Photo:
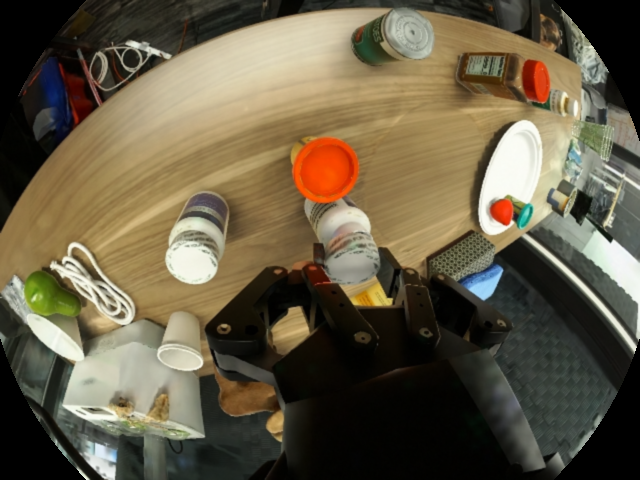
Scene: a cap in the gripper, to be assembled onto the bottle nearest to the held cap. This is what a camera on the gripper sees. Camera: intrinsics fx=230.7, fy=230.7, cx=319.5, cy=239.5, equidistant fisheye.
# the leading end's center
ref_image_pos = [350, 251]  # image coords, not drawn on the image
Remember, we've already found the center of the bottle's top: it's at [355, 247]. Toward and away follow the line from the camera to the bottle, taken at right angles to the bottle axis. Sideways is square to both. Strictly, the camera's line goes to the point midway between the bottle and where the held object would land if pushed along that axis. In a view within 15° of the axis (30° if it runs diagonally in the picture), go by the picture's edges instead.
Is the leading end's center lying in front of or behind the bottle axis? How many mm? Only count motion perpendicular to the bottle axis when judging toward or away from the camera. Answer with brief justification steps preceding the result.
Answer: Leading end at [350, 251], bottle at [355, 247]
Gap along the axis ≈ 7.0 mm
Pushed straight on, it lands at [347, 246]
Its miss has a component of 6.0 px toward the viewer
Scale that way ≈ 0.97 px/mm
Offset = 6.0 / 0.97 = 6.2 mm
=> 6.2 mm in front
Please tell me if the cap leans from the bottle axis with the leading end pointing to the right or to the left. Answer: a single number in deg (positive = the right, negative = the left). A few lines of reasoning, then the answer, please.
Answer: Leading end at [350, 251]
10 mm back along its center line: [351, 261]
If it were straight, that would be at [355, 259]
The difference has a component of 4.2 px to the left
At about 1.43 px/mm, that's 4.2 / 1.43 = 2.9 mm
Its rear end leans asin(2.9 / 10) = 17° that way, so its leading end points to the right
=> 17
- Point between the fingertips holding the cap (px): [348, 255]
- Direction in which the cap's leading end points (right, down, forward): [0.00, -0.67, 0.74]
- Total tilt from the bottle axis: 17°
